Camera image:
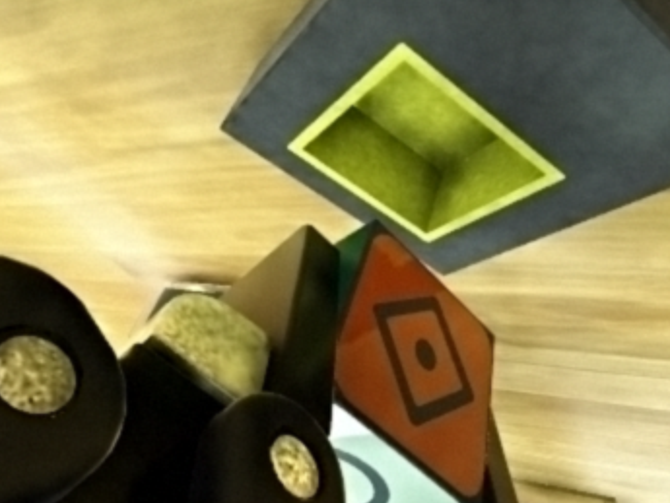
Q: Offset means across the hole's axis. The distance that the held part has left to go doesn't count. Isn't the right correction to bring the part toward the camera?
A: Yes

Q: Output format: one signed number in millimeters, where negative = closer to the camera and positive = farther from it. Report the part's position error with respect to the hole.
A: 10.4

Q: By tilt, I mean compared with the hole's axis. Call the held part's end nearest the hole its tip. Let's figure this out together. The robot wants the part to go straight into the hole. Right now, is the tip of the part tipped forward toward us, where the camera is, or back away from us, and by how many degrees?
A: Back away from us, 16 degrees.

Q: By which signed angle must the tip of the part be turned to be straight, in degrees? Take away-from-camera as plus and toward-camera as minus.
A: -16°

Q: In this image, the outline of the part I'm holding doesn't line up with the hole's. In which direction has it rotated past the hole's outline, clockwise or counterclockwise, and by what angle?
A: Clockwise, 6°.

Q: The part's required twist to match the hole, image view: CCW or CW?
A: CCW
